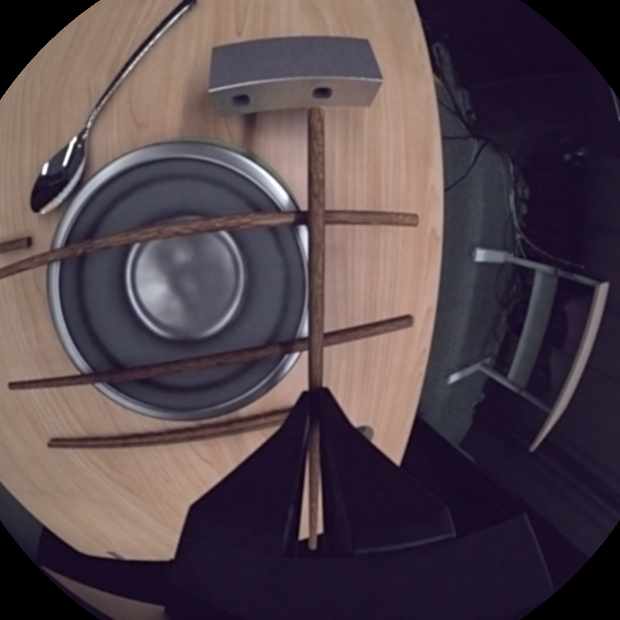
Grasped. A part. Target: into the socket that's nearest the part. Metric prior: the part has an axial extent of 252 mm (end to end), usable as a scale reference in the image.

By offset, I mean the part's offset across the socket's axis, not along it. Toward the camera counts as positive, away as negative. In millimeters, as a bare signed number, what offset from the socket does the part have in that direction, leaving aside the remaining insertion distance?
1.5
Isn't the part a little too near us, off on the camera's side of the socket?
Yes
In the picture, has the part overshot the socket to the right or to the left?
It has overshot to the left.
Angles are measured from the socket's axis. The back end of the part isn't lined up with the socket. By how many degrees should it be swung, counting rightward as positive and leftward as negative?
+7°
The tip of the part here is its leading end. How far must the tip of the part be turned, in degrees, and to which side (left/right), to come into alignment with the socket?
7 degrees, left
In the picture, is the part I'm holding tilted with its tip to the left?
No
